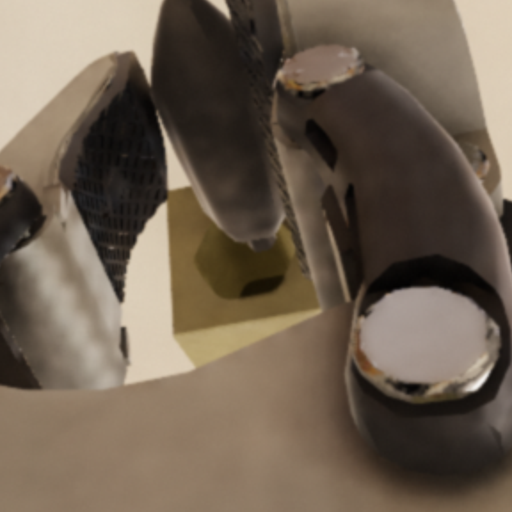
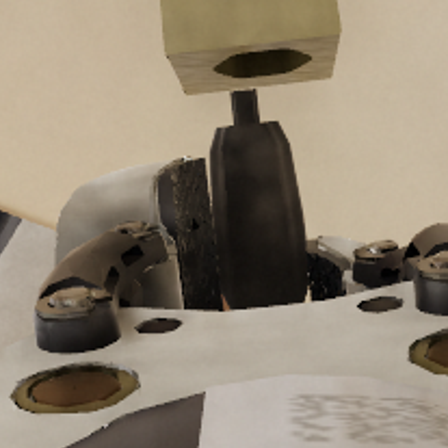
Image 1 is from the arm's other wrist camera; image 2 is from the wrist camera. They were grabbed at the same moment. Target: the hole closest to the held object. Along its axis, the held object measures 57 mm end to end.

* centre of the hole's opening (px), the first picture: (244, 252)
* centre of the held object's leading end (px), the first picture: (262, 241)
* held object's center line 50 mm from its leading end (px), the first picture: (189, 29)
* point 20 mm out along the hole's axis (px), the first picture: (219, 199)
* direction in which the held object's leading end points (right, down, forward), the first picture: [0.30, 0.74, 0.60]
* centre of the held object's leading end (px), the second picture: (243, 90)
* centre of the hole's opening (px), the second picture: (262, 64)
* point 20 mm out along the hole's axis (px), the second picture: (273, 157)
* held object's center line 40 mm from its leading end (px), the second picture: (264, 280)
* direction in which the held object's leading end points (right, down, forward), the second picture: [-0.11, -0.99, 0.08]
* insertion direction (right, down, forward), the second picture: [-0.11, -0.95, 0.29]
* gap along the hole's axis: 5.6 mm
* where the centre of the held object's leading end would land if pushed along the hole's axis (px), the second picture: (240, 64)
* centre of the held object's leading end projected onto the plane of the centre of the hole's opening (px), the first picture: (267, 255)

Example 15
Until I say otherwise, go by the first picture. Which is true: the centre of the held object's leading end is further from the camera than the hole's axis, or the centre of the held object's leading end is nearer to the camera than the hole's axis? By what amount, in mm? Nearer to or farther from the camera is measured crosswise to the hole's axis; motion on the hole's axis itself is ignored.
nearer, 2.8 mm

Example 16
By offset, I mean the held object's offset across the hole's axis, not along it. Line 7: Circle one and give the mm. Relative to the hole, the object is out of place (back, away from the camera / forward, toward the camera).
Forward, toward the camera, 2.8 mm

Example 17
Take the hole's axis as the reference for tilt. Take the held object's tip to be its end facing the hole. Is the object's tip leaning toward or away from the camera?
It's leaning toward the camera.

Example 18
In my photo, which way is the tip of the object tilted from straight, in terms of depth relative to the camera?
Toward the camera
